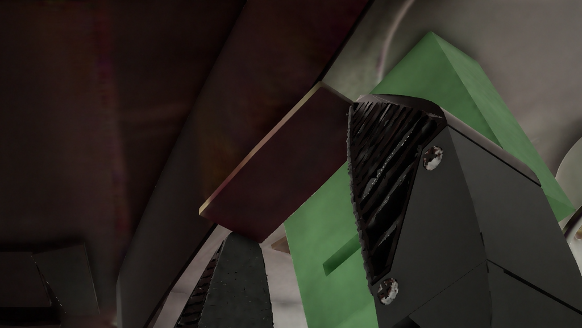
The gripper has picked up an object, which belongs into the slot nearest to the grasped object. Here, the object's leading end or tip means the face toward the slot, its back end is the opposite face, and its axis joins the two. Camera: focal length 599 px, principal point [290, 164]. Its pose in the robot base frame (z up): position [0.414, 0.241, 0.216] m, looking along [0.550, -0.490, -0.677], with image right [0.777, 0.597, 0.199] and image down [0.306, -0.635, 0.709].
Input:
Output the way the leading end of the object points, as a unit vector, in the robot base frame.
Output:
[0.98, -0.02, 0.18]

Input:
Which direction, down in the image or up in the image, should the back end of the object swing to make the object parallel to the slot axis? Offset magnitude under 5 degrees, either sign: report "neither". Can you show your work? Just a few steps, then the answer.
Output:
Leading end at [317, 188]
20 mm back along its center line: [263, 159]
If it were straight, that would be at [264, 168]
The difference has a component of 8.7 px up in the image
At about 3.51 px/mm, that's 8.7 / 3.51 = 2.5 mm
Its back end leans asin(2.5 / 20) = 7° that way, so its leading end points down in the image
=> Down

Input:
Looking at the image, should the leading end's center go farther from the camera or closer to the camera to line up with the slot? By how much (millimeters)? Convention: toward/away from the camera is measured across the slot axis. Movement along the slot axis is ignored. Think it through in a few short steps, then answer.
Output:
Leading end at [317, 188], slot at [384, 218]
Gap along the axis ≈ 28.1 mm
Pushed straight in, it lands at [382, 213]
Its miss has a component of 3.8 px farther from the camera
Scale that way ≈ 2.13 px/mm
Offset = 3.8 / 2.13 = 1.8 mm
=> 1.8 mm closer

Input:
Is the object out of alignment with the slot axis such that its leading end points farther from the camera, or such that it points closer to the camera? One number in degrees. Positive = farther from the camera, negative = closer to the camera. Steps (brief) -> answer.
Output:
If it were straight, the object would be seen about 53° from end-on
It's seen about 61° from end-on
Its back end leans 61 - 53 = 8° farther from the camera, so its leading end points closer to the camera
=> -8

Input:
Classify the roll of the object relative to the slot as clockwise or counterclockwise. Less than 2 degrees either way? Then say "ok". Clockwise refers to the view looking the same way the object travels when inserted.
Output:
ok

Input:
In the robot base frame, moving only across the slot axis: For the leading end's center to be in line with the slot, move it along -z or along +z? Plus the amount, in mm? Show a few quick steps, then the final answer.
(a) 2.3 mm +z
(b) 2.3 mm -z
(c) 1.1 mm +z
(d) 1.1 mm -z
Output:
Move down in the image ≈ 1.5 mm, along [0.00, -0.79, 0.61]
Move farther from the camera ≈ -1.8 mm, along [0.00, -0.61, -0.79]
z: 1.5 × 0.61 + -1.8 × -0.79 = 2.3 mm
=> a

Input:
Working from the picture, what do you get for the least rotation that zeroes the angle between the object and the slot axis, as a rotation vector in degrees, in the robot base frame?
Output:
[0, 10, 1]
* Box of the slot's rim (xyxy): [322, 151, 457, 277]
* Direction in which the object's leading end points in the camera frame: [0.79, 0.44, 0.43]
